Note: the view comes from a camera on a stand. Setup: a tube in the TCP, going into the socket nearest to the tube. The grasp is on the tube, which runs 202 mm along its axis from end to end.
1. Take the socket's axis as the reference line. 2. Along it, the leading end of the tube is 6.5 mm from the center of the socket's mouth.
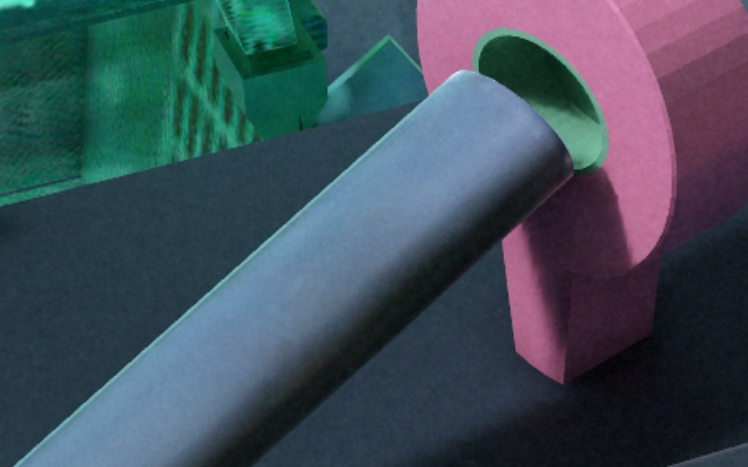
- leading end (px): (513,123)
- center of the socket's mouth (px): (539,102)
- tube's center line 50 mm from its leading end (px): (324,294)
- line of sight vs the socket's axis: 56 degrees
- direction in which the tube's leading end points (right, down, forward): [0.71, -0.64, 0.31]
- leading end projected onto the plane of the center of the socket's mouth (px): (539,110)

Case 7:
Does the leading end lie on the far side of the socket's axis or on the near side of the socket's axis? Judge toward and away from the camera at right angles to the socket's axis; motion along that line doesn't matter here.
far side

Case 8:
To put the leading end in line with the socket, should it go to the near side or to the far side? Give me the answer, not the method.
near side

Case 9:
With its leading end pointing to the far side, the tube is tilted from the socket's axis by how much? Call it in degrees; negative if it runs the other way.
-12

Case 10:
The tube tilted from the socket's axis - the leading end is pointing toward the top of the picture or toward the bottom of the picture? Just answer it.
up

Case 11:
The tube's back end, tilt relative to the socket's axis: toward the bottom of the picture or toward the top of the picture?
down
